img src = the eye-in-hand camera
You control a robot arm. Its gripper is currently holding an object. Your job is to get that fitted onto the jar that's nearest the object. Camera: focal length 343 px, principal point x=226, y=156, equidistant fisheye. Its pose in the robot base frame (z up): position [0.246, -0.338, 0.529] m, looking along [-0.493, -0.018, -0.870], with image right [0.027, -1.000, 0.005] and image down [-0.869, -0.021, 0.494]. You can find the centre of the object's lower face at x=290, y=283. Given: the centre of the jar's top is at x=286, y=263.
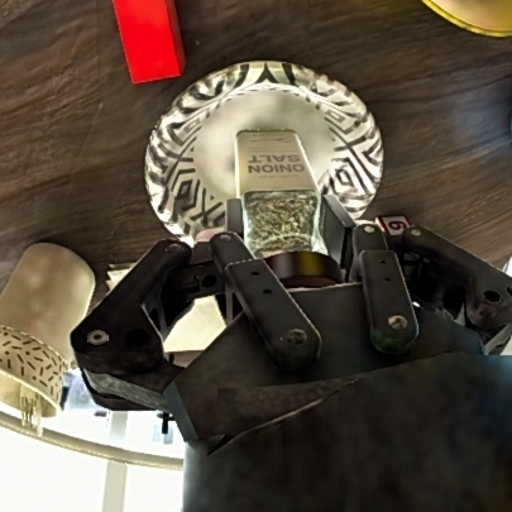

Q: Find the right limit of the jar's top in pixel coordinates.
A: x=328, y=254

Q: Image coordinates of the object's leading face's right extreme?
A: x=341, y=273

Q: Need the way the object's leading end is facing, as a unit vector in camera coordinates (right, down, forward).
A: [0.01, -0.56, 0.83]

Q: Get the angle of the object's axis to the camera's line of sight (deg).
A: 56 degrees

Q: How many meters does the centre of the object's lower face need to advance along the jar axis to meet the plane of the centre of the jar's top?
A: 0.0143 m

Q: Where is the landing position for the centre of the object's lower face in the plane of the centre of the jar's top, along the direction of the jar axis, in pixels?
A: x=286, y=259

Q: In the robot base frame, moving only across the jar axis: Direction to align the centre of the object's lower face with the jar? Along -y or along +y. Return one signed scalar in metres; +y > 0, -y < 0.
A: -0.0007

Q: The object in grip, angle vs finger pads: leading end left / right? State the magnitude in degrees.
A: Can't tell exactly from this view: somewhere between 35 degrees left and 13 degrees right. A closer look or another angle would help.

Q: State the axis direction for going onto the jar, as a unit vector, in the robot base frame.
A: [0.00, 0.00, -1.00]

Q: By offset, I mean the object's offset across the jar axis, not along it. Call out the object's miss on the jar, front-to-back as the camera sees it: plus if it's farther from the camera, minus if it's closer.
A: -3.1 mm

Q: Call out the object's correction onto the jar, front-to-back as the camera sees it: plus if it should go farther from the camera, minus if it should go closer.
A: +3.1 mm

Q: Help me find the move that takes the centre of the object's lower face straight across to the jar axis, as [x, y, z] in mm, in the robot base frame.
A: [-3.0, -0.7, 0.0]

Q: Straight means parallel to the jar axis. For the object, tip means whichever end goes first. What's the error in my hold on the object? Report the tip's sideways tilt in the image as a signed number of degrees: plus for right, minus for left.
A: 2°
